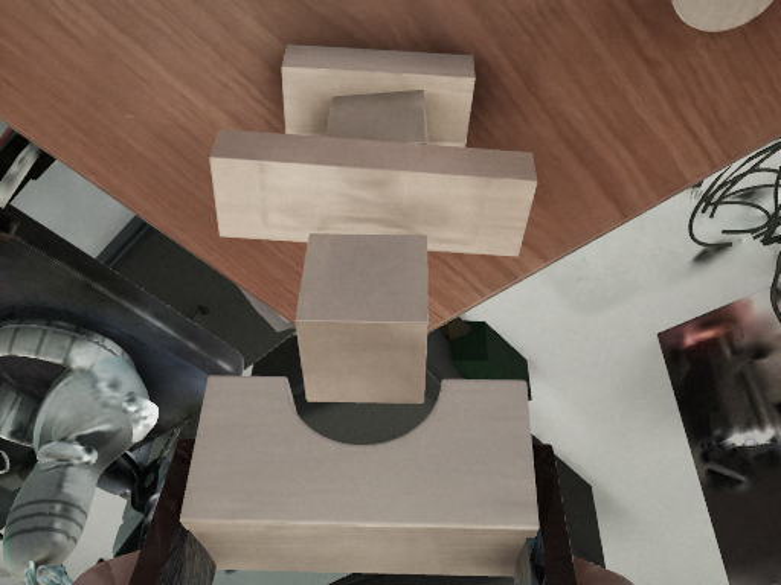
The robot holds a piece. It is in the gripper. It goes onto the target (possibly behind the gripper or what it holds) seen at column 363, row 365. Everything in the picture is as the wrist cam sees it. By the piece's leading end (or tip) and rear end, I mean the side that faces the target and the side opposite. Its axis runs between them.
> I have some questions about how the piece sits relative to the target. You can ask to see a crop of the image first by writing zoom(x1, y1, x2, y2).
zoom(130, 155, 560, 585)
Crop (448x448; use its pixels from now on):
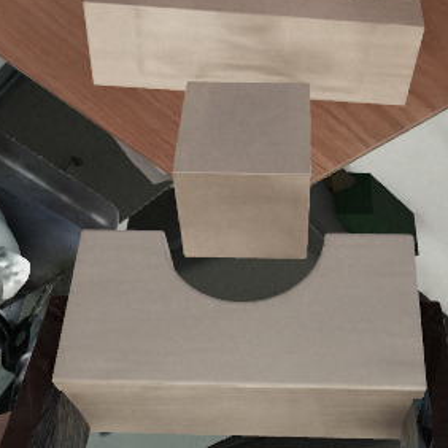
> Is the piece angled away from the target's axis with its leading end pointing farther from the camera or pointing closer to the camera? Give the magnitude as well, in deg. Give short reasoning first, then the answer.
If it were straight, the piece would be seen about 55° from end-on
It's seen about 64° from end-on
Its rear end leans 64 - 55 = 9° farther from the camera, so its leading end points closer to the camera
So: Closer, 9 degrees
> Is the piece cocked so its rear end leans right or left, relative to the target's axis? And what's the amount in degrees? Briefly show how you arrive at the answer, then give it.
Leading end at (249, 266)
20 mm back along its center line: (244, 365)
If it were straight, that would be at (244, 358)
The difference has a component of 0.9 px right
At about 5.53 px/mm, that's 0.9 / 5.53 = 0.2 mm
Its rear end leans asin(0.2 / 20) = 1° that way, so its leading end points left
So: Right, 1 degree
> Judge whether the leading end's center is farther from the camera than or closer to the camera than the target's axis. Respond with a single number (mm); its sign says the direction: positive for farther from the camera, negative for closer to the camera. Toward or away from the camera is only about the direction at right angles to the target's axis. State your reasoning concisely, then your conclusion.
Leading end at (249, 266), target at (243, 219)
Gap along the axis ≈ 18.3 mm
Pushed straight on, it lands at (254, 196)
Its miss has a component of 24.1 px closer to the camera
Scale that way ≈ 2.94 px/mm
Offset = 24.1 / 2.94 = 8.2 mm
So: -8.2
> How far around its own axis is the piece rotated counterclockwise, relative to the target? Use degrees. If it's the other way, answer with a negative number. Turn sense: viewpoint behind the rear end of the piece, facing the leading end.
1
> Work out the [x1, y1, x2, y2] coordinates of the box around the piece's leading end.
[80, 227, 414, 300]
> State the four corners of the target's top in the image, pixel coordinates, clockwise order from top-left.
(170, 172), (311, 174), (308, 261), (182, 258)
